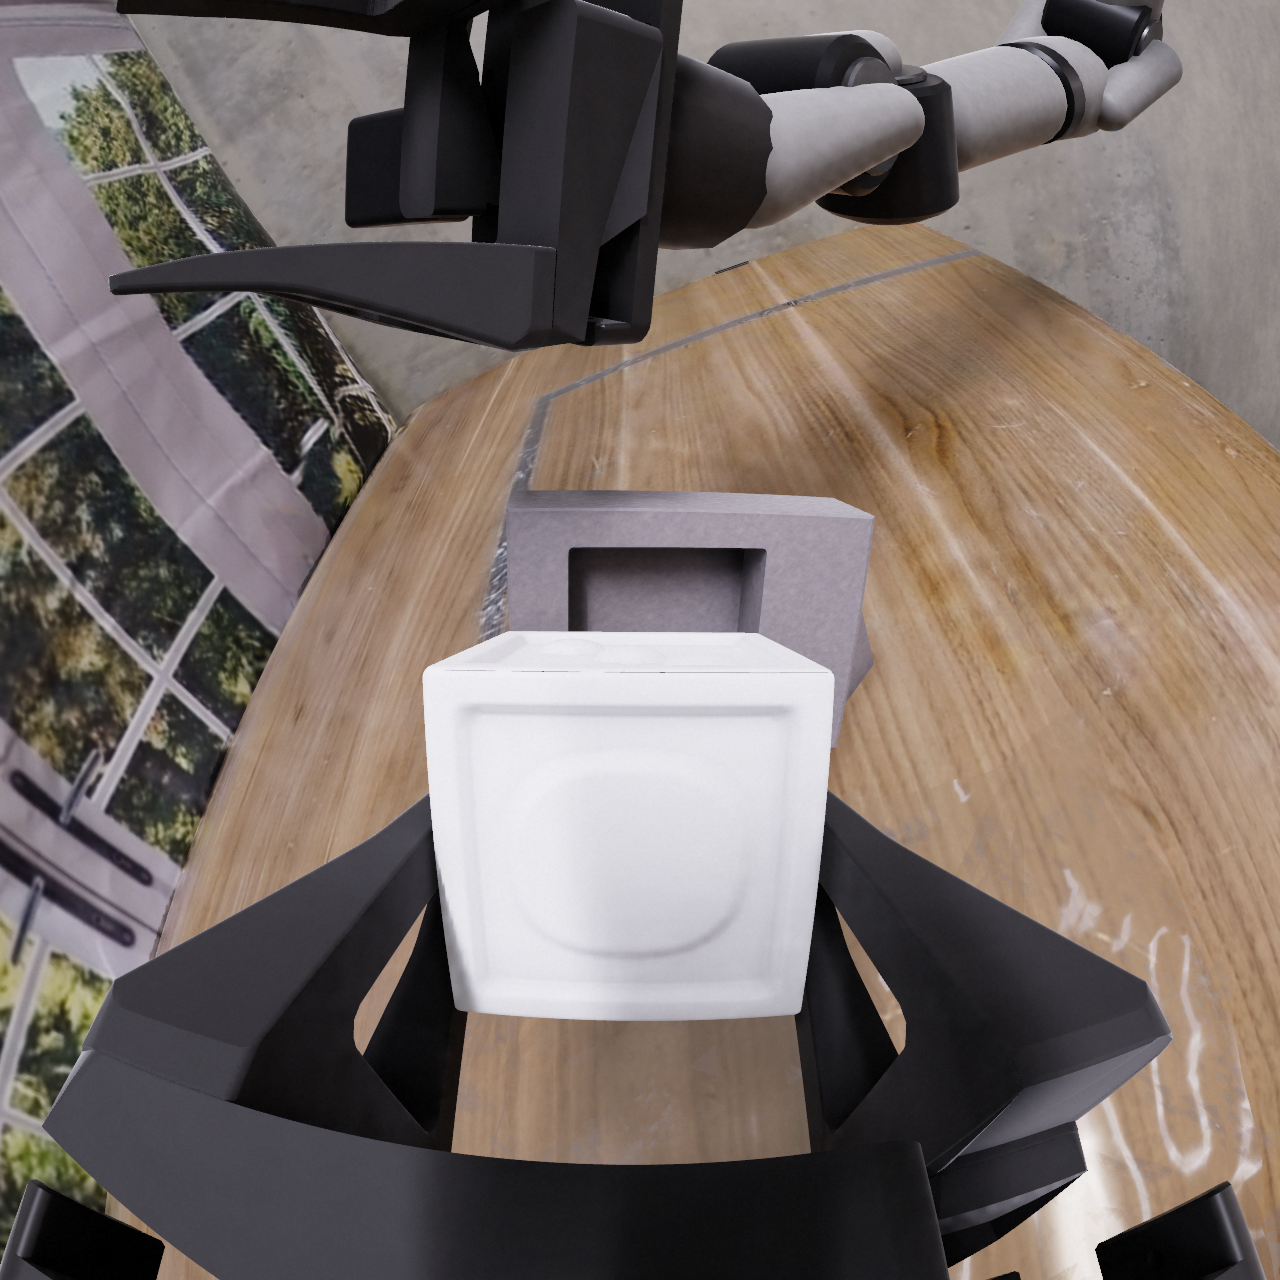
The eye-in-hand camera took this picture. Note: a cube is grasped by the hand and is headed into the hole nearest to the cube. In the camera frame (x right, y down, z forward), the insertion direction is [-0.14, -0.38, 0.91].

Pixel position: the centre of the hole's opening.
(665, 642)
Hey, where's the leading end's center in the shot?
(631, 757)
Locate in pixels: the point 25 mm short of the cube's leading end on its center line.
(629, 798)
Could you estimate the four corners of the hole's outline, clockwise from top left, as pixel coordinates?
(568, 547), (767, 548), (747, 723), (569, 730)
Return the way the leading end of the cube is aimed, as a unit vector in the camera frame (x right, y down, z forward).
[0.00, -0.10, 0.99]
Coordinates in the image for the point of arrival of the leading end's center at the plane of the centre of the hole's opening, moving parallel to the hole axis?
(608, 663)
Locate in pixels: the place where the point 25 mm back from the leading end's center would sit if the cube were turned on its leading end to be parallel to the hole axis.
(650, 832)
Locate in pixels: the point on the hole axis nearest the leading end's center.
(706, 729)
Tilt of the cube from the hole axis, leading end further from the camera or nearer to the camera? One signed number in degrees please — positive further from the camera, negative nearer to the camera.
18
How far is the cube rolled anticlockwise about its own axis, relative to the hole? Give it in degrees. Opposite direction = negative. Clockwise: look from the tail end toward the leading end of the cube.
1
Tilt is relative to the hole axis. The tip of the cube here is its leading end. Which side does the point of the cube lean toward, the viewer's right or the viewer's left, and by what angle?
The viewer's right, 2°
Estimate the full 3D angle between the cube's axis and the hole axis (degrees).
18°
